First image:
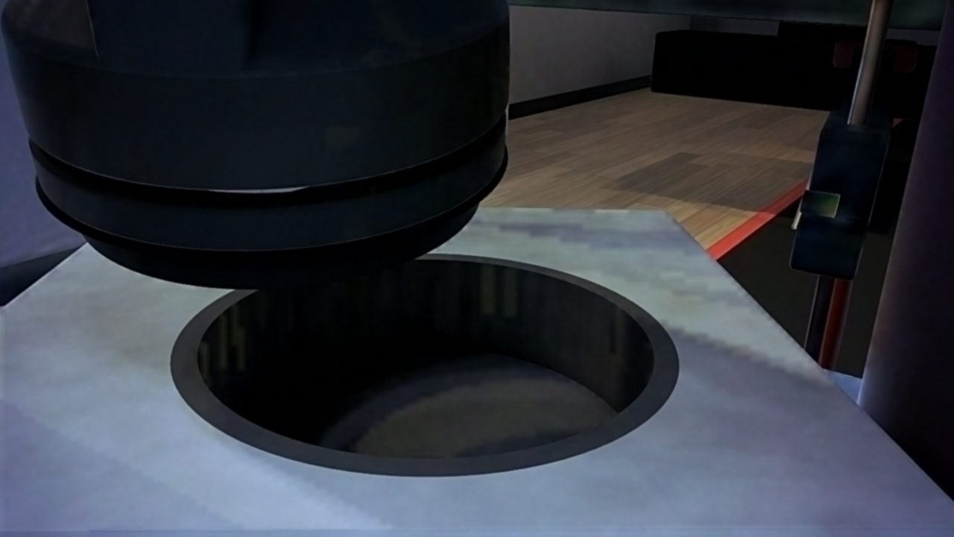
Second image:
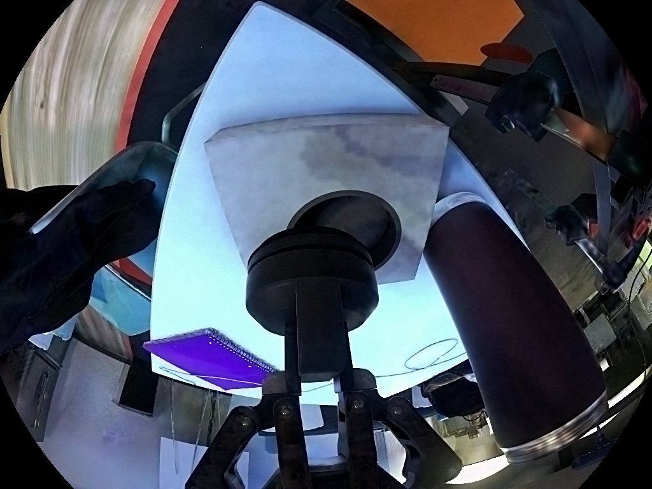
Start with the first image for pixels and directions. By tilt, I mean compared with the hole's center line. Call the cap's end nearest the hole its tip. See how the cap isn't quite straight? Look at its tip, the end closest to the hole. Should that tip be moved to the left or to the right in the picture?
Left
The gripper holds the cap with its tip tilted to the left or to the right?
The tip is tilted to the right.
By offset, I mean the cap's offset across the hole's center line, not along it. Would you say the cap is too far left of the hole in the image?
Yes
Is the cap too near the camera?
No
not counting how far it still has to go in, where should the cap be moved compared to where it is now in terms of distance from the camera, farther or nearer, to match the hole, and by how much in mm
nearer, 10.9 mm
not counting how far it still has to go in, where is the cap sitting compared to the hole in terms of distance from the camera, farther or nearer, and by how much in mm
farther, 10.9 mm
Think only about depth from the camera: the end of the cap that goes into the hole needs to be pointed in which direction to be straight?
Toward the camera
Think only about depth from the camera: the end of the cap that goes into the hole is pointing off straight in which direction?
Away from the camera
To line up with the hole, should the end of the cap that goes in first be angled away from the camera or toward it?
toward
